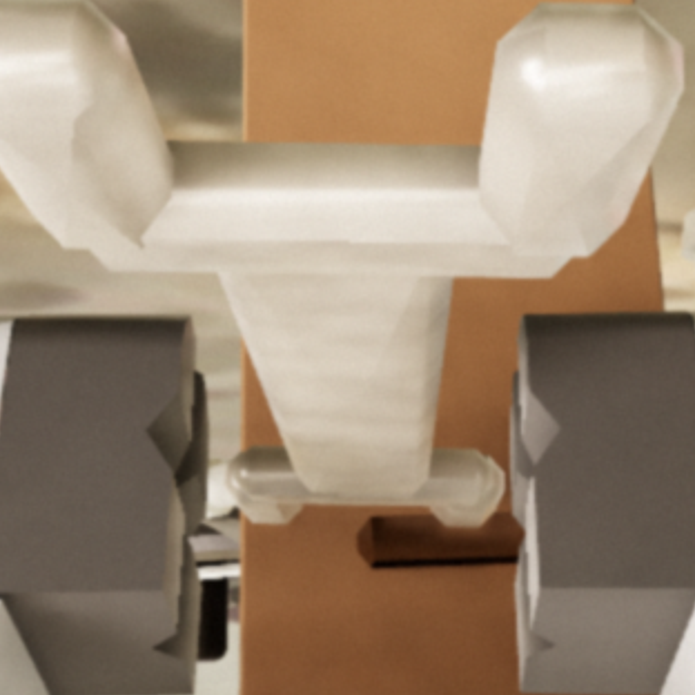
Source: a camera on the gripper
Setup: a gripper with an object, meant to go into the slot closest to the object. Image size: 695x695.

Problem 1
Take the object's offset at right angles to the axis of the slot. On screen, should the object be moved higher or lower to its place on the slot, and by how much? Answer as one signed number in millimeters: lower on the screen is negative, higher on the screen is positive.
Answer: +0.7 mm
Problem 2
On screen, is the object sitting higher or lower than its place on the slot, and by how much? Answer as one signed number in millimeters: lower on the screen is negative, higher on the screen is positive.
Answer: -0.7 mm
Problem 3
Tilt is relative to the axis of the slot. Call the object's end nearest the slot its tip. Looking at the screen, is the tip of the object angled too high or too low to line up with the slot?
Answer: Too high
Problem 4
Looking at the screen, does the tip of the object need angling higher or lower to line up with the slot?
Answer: Lower
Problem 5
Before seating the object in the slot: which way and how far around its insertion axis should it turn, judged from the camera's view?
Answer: counterclockwise 3°
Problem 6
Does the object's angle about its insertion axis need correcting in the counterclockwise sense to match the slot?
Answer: Yes.
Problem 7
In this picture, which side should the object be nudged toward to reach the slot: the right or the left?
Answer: It should be nudged toward the right.
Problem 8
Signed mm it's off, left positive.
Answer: 9.2 mm
